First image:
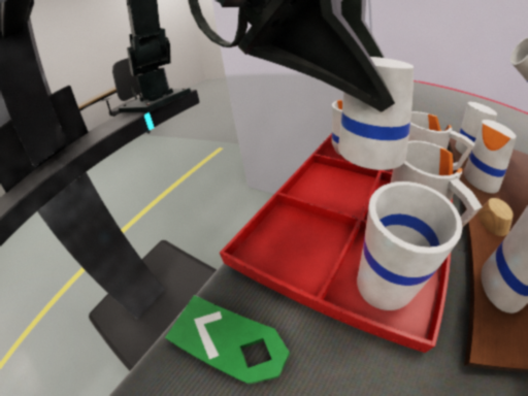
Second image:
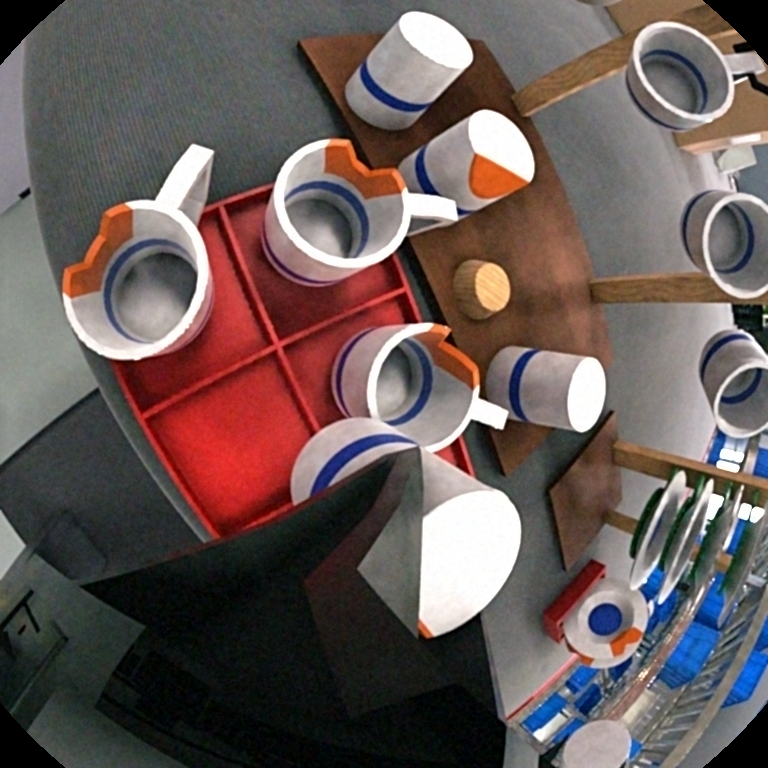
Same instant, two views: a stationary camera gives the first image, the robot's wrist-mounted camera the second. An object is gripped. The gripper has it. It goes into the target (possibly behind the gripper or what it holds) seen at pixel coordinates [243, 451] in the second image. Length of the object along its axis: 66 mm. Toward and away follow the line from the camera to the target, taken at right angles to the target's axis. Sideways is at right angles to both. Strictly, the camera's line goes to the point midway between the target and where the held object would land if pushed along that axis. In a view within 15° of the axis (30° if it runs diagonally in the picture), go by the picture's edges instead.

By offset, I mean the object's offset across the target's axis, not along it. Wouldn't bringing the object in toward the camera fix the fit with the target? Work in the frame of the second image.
Yes
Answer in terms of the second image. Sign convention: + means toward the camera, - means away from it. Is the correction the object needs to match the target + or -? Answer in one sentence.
The correction is +.
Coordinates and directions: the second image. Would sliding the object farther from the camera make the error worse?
Yes
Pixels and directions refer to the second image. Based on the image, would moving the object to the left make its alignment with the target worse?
No
